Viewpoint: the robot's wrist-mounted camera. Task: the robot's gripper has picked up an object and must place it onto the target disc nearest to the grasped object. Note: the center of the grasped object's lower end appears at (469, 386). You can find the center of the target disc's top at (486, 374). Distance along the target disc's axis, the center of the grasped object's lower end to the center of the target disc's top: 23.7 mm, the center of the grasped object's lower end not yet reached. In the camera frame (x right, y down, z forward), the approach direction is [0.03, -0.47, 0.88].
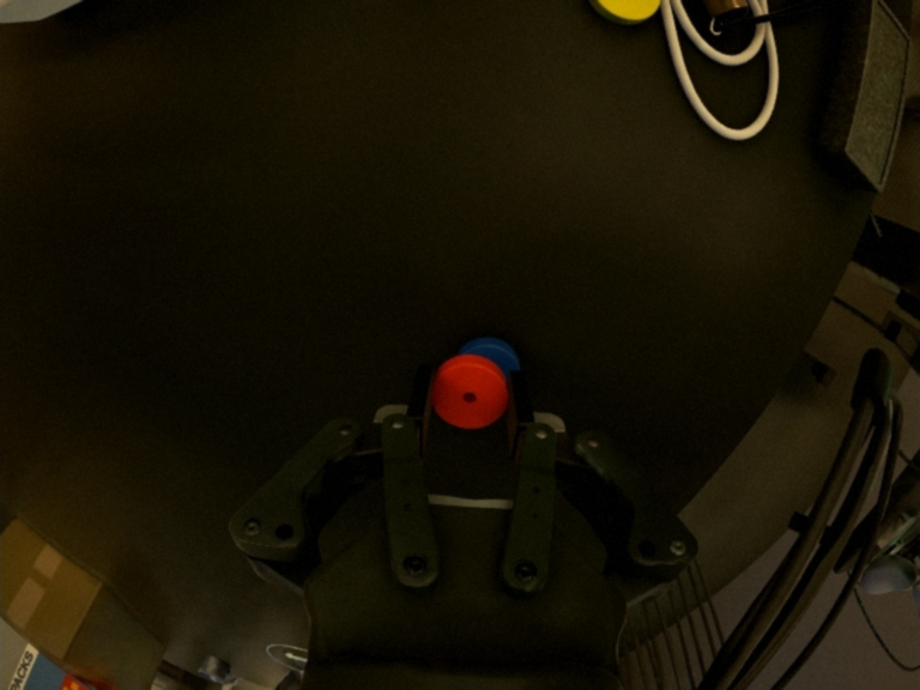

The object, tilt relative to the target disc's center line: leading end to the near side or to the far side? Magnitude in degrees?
2° to the far side
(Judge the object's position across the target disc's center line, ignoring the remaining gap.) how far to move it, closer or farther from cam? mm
farther, 8.0 mm
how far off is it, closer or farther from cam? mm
closer, 8.0 mm
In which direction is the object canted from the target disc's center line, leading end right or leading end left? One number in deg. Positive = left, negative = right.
0
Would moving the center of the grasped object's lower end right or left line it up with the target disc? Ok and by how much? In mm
8.6 mm right
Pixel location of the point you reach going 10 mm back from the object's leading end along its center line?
(469, 398)
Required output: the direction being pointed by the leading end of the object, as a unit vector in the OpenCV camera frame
[0.03, -0.44, 0.90]
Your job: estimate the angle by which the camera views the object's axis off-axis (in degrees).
32
